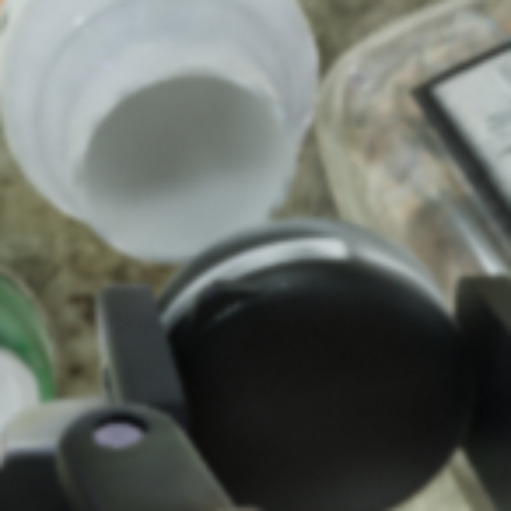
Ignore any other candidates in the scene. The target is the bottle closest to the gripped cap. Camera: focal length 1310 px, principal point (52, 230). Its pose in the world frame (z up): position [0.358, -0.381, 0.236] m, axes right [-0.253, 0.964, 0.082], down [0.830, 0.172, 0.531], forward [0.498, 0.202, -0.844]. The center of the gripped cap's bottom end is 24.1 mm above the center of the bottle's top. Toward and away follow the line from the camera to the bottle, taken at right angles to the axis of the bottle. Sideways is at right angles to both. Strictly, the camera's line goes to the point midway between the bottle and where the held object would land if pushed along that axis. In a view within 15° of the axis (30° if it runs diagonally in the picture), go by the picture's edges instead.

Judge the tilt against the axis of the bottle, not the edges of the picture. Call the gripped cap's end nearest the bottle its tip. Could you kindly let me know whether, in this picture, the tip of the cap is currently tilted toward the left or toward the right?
The tip is tilted toward the right.
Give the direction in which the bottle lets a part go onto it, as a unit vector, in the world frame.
[0.00, 0.00, -1.00]
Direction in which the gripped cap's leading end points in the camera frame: [0.00, -0.49, 0.87]
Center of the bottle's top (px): (185, 170)
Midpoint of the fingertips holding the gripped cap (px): (295, 353)
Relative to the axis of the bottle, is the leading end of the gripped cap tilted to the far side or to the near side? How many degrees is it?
Far side, 4.2°
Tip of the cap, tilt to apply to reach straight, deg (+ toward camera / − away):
4.2°
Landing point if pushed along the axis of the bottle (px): (254, 249)
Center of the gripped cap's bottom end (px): (293, 349)
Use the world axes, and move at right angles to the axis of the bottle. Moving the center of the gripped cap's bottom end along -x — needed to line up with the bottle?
Yes
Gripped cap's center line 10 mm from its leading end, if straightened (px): (312, 398)
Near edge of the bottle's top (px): (149, 74)
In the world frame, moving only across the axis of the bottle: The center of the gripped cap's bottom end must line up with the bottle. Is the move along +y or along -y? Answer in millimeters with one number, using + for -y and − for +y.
14
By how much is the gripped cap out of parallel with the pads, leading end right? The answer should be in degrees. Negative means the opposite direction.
1.0
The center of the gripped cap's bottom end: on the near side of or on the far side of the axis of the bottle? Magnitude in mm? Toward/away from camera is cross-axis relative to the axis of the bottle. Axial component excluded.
Far side, 17 mm
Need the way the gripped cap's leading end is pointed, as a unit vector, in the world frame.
[0.02, 0.09, -1.00]
